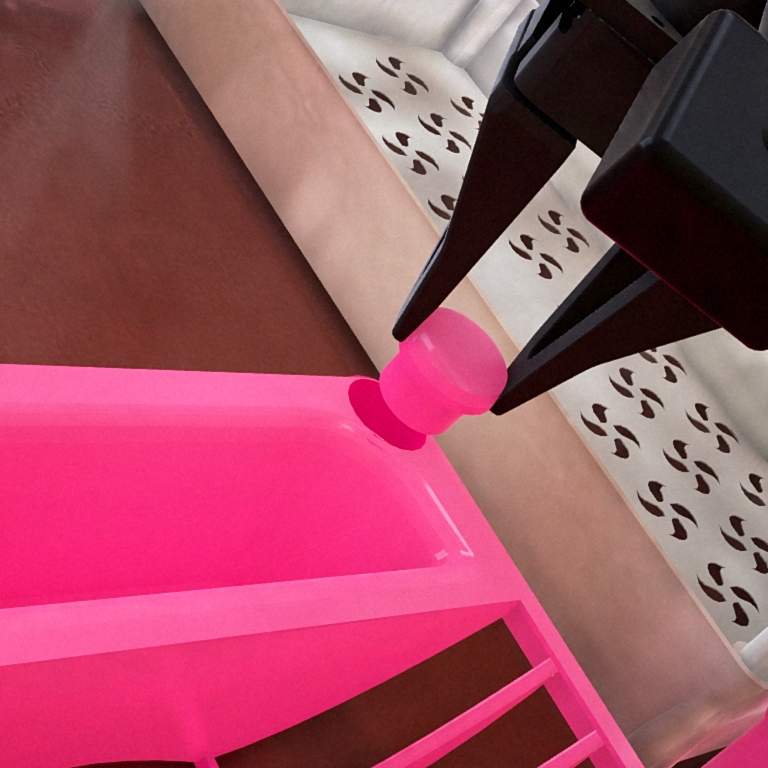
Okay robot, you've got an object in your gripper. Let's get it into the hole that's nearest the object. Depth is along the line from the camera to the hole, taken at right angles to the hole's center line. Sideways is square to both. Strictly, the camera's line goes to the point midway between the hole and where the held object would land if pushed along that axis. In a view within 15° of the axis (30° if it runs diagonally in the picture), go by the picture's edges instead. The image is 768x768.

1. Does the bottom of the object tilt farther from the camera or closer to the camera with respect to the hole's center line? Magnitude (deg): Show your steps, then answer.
If it were straight, the object would be seen about 61° from end-on
It's seen about 54° from end-on
Its back end leans 61 - 54 = 7° closer to the camera, so its bottom points farther from the camera
=> 7° farther

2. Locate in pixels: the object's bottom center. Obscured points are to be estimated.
[415, 398]

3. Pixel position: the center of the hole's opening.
[387, 414]

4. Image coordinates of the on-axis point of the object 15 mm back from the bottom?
[450, 363]

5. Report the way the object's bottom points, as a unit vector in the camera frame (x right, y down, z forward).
[-0.56, 0.58, 0.59]

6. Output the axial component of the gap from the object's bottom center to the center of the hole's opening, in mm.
8.7

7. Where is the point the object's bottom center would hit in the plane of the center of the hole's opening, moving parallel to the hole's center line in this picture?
[396, 421]

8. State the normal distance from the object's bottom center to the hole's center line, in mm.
2.8
